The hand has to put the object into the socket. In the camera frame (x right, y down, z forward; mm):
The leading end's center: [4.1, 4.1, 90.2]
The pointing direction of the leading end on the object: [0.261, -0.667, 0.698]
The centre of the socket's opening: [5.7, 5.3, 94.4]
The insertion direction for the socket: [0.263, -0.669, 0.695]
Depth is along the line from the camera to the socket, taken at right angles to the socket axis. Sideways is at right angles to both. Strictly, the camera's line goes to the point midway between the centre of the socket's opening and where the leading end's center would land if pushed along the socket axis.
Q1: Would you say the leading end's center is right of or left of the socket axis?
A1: Left

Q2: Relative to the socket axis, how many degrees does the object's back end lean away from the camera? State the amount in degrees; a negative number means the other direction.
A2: 0

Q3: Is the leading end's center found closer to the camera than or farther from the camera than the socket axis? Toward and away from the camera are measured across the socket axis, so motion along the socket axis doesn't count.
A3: Closer

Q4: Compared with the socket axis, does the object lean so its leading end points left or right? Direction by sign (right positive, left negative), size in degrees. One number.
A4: 0
